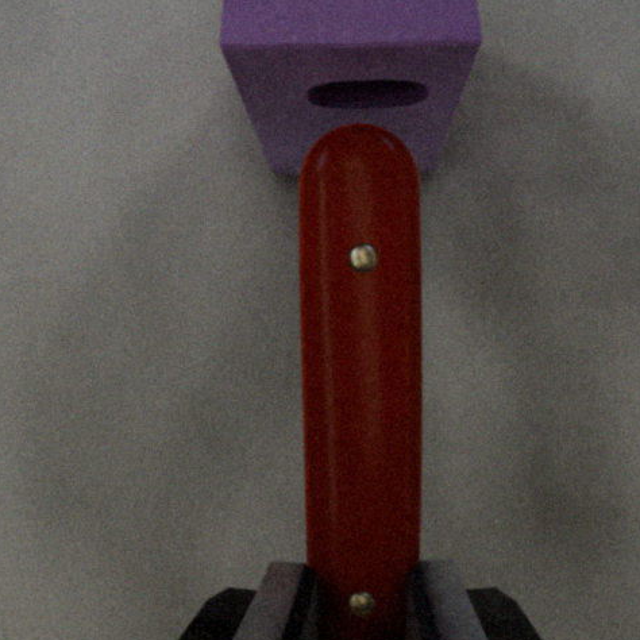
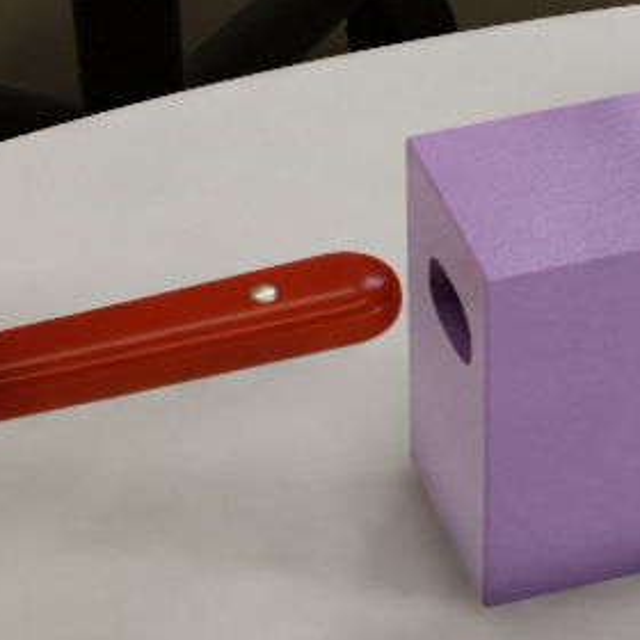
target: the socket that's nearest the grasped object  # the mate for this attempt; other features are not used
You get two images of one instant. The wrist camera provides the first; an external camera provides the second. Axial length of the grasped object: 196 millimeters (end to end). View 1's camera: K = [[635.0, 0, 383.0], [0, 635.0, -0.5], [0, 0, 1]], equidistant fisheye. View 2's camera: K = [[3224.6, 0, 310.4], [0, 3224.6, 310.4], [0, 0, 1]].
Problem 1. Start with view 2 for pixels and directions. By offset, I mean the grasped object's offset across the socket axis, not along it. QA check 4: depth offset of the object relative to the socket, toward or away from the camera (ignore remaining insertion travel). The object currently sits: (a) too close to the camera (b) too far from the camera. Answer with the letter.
a
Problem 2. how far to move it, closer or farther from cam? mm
farther, 2.0 mm
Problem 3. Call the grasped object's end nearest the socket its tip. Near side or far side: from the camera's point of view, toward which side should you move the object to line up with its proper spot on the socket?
Far side
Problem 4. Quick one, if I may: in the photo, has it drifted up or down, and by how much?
Up, 5.1 mm
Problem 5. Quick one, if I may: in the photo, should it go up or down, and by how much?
Down, 5.1 mm
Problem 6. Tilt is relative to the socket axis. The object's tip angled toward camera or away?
toward
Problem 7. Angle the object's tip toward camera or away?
away
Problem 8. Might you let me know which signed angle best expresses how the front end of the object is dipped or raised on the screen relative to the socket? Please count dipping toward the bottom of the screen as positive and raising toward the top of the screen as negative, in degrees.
-3°
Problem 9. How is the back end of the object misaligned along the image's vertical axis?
Tilted down
